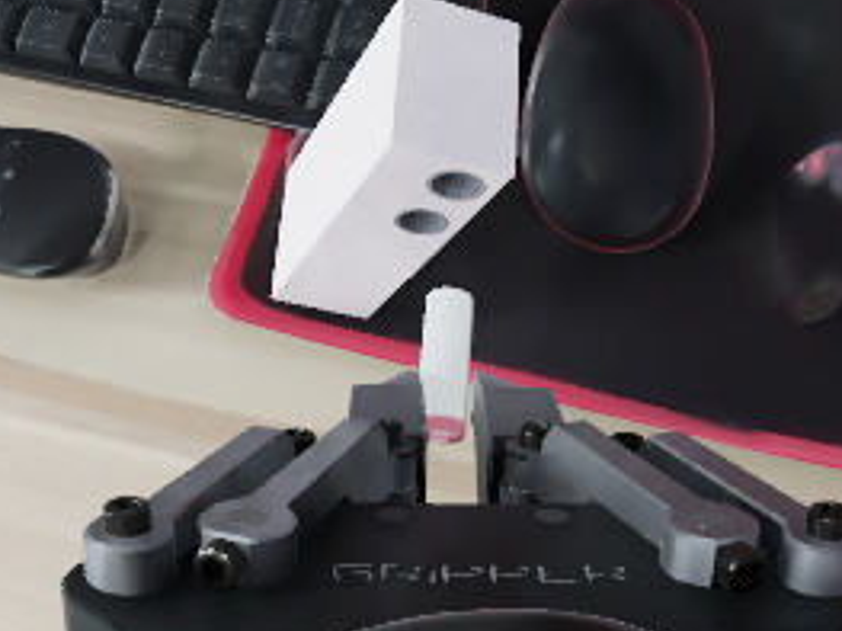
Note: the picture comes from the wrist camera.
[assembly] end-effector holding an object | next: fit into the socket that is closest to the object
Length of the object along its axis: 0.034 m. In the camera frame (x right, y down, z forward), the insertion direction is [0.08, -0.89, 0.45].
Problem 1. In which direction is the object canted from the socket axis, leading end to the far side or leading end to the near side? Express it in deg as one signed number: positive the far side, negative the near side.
6.6
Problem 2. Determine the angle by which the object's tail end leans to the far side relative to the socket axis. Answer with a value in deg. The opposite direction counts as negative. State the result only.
-6.6
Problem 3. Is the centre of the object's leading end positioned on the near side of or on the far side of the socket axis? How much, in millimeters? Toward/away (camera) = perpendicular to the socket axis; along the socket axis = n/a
Far side, 0.2 mm
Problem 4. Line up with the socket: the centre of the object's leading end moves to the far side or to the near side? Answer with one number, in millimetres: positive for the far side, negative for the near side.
-0.2
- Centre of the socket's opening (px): (456, 185)
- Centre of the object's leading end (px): (450, 294)
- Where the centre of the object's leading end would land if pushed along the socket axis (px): (456, 186)
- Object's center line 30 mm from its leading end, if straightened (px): (441, 430)
